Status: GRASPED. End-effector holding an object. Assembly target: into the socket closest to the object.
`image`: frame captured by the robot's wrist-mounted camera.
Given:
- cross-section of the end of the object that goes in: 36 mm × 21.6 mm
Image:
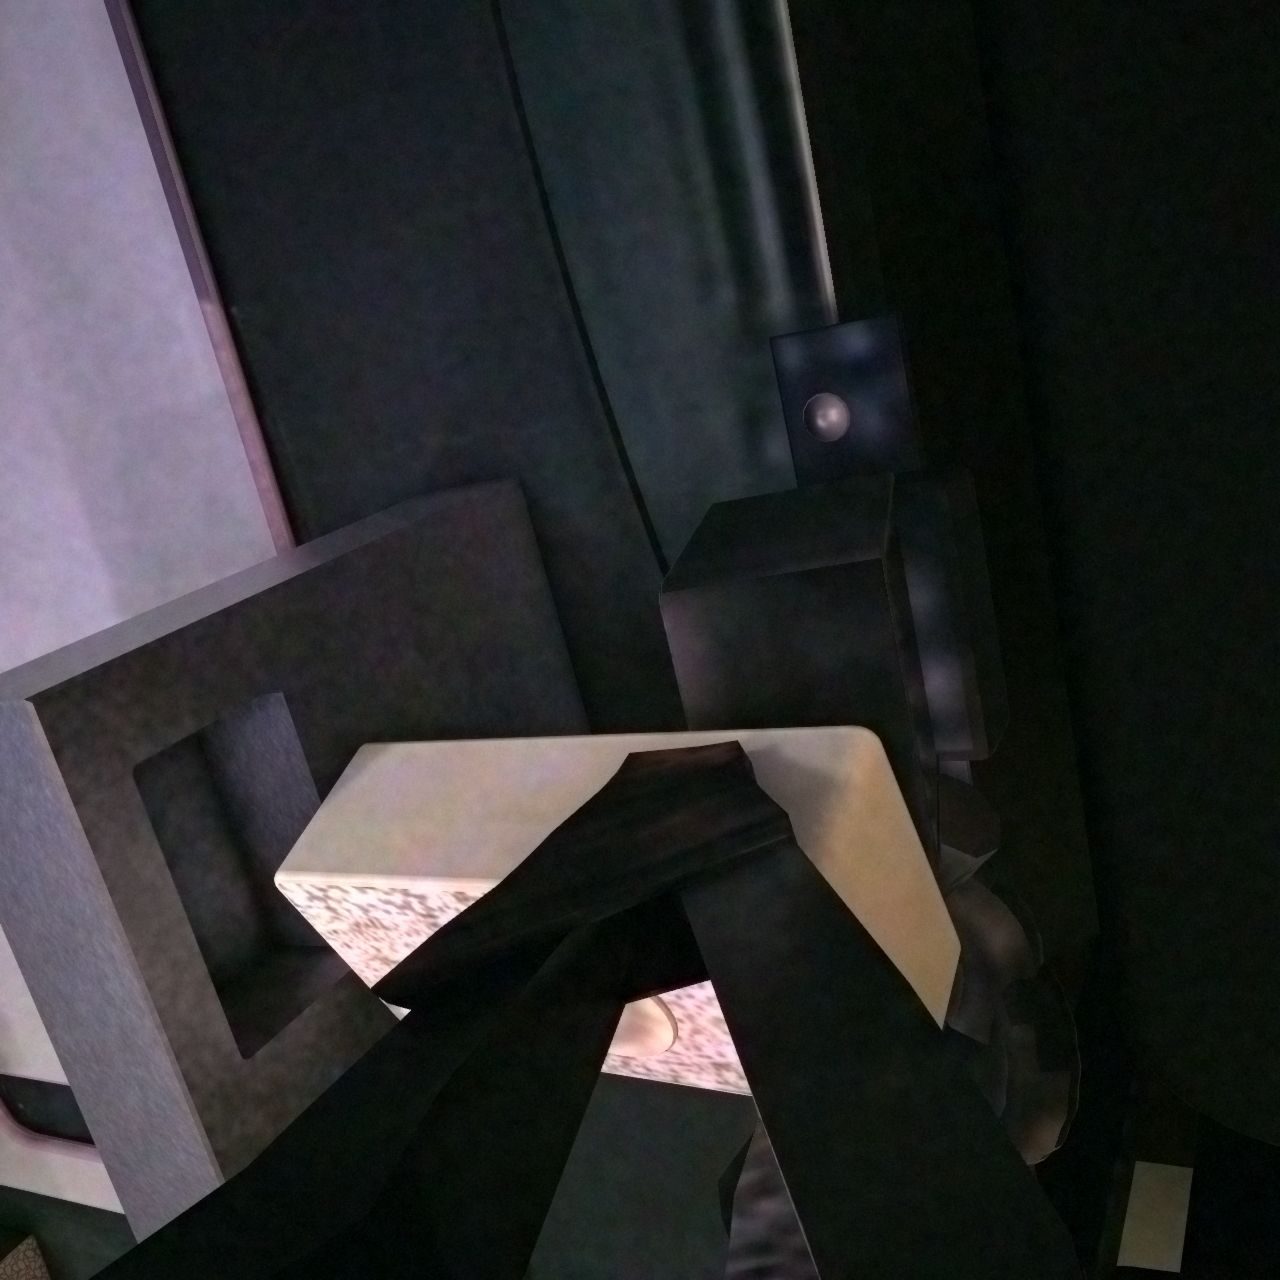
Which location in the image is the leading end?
[388, 895]
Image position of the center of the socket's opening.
[262, 868]
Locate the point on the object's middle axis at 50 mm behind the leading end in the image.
[727, 912]
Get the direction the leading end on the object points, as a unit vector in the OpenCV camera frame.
[-0.84, 0.07, 0.54]
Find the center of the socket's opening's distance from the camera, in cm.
17.2 cm
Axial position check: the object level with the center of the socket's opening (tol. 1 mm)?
no
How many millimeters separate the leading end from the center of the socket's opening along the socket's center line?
11 mm
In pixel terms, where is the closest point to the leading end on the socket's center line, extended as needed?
[329, 867]
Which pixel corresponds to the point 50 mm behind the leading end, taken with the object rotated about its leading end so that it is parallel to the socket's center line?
[736, 897]
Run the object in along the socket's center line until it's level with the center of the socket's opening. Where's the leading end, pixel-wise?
[322, 894]
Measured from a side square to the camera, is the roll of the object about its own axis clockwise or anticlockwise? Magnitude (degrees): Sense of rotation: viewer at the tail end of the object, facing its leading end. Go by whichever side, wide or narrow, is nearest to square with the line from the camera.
clockwise, 35°
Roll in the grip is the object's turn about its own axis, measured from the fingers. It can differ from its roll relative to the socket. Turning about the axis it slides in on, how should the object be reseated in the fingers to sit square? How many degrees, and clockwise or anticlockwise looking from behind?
8 degrees clockwise
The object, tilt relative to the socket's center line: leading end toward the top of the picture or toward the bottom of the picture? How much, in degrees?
up, 2°
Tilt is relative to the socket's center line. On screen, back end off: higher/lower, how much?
Lower, 2°
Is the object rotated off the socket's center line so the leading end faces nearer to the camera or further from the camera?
further
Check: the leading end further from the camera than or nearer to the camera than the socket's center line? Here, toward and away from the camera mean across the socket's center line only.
further
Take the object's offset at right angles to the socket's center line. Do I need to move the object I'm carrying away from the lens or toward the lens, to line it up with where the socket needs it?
I need to move it toward the lens.
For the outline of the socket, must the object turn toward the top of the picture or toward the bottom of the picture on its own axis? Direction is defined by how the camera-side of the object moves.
up
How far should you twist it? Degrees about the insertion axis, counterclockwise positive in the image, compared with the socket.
-23
